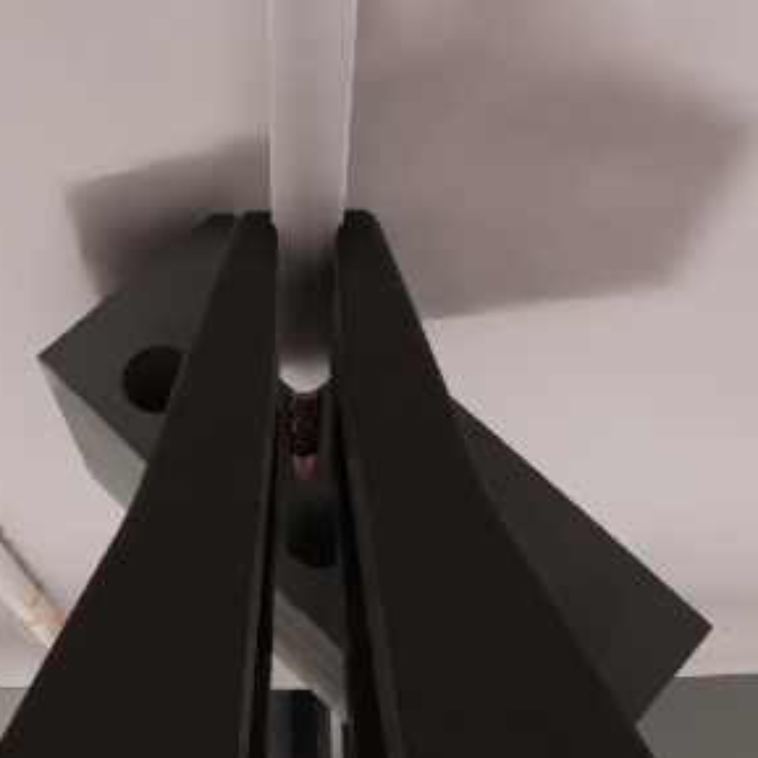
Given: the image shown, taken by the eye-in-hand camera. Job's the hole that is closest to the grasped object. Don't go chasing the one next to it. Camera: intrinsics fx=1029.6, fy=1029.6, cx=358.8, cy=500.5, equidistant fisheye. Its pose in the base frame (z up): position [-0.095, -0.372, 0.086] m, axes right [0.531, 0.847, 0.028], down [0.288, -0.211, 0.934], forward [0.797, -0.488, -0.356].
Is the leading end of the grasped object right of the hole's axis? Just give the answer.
no
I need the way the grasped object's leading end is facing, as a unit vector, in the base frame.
[0.81, -0.57, 0.12]
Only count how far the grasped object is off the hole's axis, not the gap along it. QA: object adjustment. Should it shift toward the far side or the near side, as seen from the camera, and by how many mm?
Near side, 2 mm
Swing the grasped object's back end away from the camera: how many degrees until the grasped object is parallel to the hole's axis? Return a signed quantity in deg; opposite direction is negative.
-6.7
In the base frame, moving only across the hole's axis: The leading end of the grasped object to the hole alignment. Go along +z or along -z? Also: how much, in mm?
2 mm +z
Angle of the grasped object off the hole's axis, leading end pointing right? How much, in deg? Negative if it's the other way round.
0.8
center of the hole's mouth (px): [321, 528]
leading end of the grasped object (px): [303, 478]
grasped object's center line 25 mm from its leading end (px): [305, 354]
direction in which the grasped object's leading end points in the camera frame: [-0.05, 0.46, 0.88]
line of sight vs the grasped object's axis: 28.9 degrees
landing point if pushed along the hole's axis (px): [302, 513]
